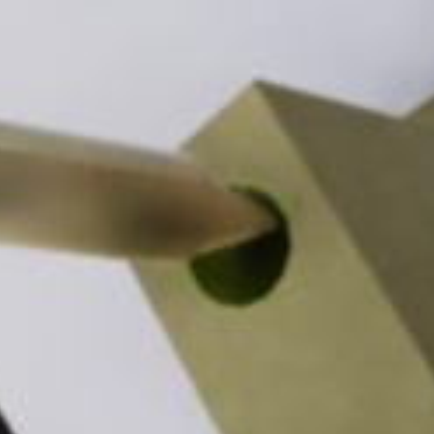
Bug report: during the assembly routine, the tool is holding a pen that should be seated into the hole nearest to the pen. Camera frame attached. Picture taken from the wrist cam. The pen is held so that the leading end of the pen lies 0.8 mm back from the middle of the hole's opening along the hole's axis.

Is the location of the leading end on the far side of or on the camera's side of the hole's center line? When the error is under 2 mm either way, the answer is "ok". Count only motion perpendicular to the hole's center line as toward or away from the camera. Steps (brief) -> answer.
Leading end at [272, 224], hole at [237, 245]
Gap along the axis ≈ 0.8 mm
Pushed straight in, it lands at [277, 225]
Its miss has a component of 35.5 px towards the camera
Scale that way ≈ 9.62 px/mm
Offset = 35.5 / 9.62 = 3.7 mm
Final answer: Camera's side
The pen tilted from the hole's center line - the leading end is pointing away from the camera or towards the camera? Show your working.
If it were straight, the pen would be seen about 35° from end-on
It's seen about 38° from end-on
Its tail end leans 38 - 35 = 3° away from the camera, so its leading end points towards the camera
Final answer: Towards
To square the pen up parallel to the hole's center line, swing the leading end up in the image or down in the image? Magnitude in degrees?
Down, 1°
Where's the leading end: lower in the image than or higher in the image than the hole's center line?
Higher
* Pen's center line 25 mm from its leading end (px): [74, 194]
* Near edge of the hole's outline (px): [290, 255]
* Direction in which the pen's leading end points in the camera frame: [0.79, 0.13, 0.60]
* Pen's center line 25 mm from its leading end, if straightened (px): [89, 189]
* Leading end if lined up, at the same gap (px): [232, 244]
